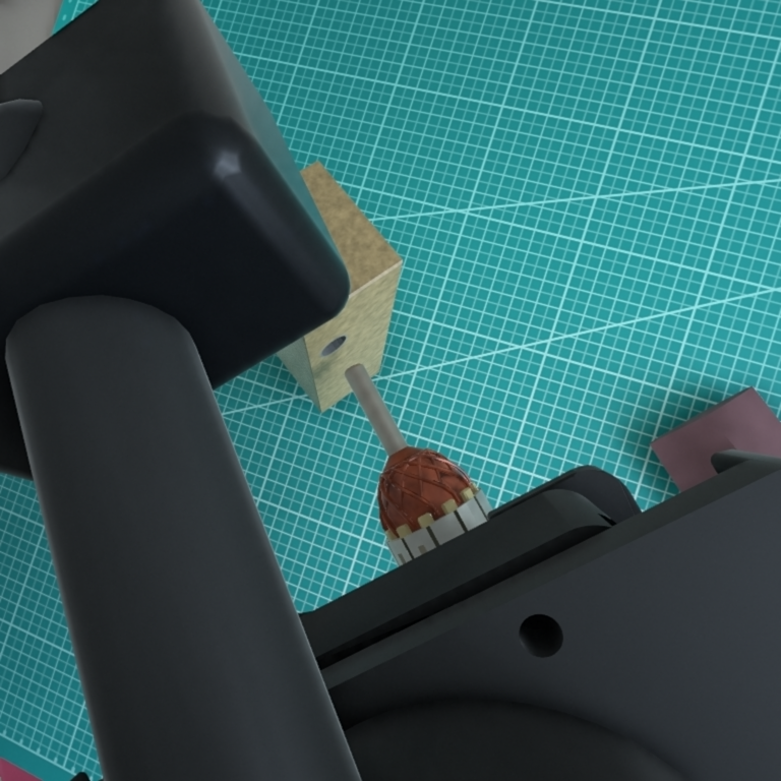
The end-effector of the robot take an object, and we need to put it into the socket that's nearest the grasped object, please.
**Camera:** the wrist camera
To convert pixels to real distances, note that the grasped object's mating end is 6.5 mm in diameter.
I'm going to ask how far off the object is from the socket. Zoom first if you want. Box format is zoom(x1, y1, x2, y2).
zoom(290, 280, 440, 430)
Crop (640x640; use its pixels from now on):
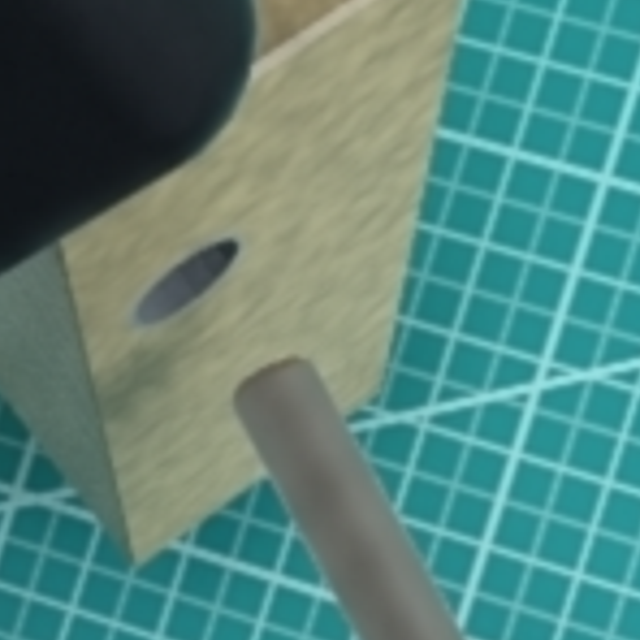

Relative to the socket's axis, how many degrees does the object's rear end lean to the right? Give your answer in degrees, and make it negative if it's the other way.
-9

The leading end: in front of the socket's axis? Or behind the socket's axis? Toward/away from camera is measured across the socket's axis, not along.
Behind

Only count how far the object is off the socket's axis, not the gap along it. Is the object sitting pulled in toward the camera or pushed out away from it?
Pushed out away from the camera, 3.9 mm.
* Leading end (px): (266, 373)
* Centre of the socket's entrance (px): (187, 282)
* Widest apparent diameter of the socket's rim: 128 px
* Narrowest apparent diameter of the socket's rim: 38 px
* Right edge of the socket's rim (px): (238, 242)
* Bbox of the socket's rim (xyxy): [134, 239, 238, 324]
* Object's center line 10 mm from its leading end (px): (333, 496)
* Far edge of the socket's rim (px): (198, 297)
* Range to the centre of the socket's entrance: 14.5 cm
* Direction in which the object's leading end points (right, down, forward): [-0.48, -0.87, 0.13]
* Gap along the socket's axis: 7.7 mm
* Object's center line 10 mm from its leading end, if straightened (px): (352, 483)
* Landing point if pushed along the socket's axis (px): (201, 291)
